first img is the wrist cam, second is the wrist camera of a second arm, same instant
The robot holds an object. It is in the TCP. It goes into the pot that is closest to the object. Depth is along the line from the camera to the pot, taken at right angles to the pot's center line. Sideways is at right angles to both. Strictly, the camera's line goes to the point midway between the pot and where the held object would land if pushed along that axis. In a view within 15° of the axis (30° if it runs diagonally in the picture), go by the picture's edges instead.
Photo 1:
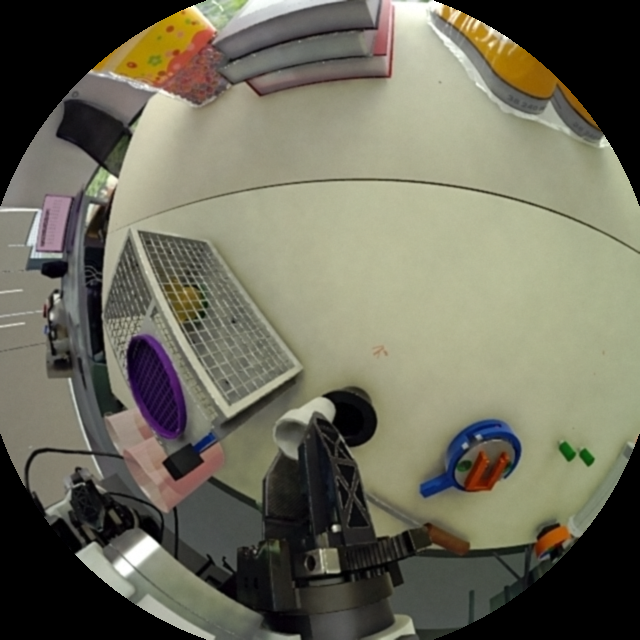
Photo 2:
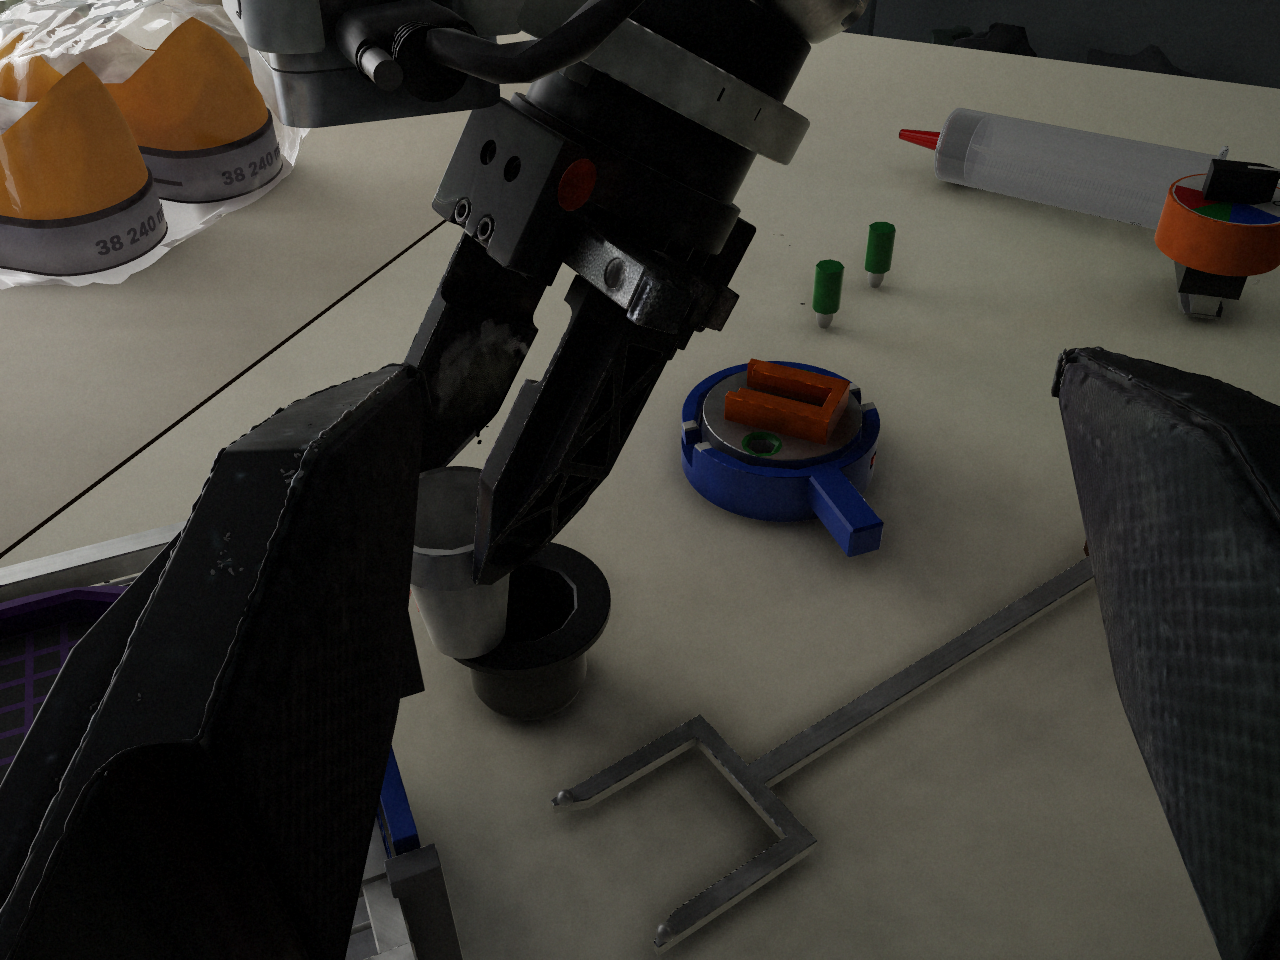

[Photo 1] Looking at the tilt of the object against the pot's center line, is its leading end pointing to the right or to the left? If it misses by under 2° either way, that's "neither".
neither

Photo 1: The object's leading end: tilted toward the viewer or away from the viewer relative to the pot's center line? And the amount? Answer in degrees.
1.1° toward

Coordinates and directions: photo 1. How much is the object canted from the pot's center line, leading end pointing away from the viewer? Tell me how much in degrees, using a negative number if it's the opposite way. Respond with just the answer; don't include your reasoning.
-1.1
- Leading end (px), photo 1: (322, 409)
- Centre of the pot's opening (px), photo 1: (343, 421)
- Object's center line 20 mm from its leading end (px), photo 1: (312, 422)
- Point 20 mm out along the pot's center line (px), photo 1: (335, 435)
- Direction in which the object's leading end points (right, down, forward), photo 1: [0.36, -0.12, 0.92]
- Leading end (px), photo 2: (468, 630)
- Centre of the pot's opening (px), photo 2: (520, 600)
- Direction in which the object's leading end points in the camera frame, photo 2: [0.00, 0.76, 0.65]
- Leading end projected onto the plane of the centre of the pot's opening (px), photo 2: (468, 633)
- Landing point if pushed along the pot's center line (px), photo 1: (323, 408)
